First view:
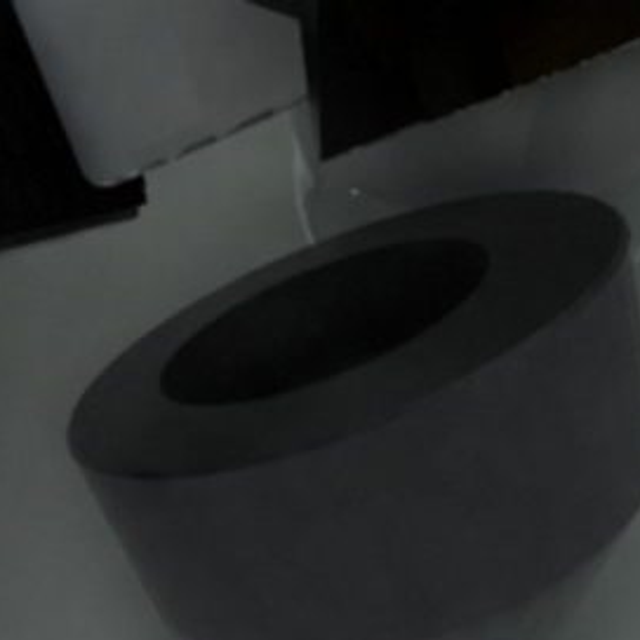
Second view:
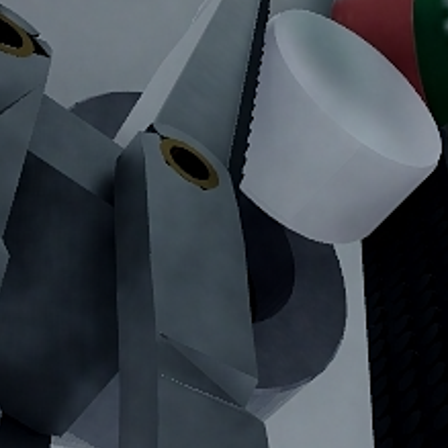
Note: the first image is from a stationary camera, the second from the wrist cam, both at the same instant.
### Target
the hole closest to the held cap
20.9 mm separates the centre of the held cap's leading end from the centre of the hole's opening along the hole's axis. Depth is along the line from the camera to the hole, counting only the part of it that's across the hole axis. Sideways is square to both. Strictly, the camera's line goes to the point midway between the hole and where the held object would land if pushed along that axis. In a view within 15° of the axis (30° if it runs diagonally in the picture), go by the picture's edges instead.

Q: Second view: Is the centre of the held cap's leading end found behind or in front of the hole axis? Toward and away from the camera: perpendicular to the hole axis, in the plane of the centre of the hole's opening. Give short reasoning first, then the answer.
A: The second view: leading end at (285, 166), hole at (206, 228)
The first view: leading end at (251, 121), hole at (312, 317)
Let g be the gap along the axis, d the offset away from the second view's camera, and s the offset to the right in the second view
s ≈ 2.1 mm
In the second view it looks 15.4 mm out along the axis: 0.79 g + 0.61 d = 15.4
In the first view it looks 0.7 mm across the axis (right is positive): 0.53 d + 0.85 s = 0.7
Solving: g = 21.1 mm, d = -2.0 mm
Answer: in front

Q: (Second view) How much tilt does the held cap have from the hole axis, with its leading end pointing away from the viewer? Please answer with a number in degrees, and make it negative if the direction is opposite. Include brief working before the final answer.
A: If it were straight, the held cap would be seen about 58° from end-on
It's seen about 63° from end-on
Its back end leans 63 - 58 = 5° away from the viewer, so its leading end points toward the viewer
Answer: -5
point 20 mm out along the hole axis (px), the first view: (247, 131)
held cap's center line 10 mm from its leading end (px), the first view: (215, 6)
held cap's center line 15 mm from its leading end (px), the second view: (346, 101)
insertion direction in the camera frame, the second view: [-0.63, 0.63, 0.45]
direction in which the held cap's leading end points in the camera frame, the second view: [-0.64, 0.67, 0.37]
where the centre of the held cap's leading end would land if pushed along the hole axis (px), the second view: (210, 243)
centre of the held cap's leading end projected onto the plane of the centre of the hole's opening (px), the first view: (321, 322)
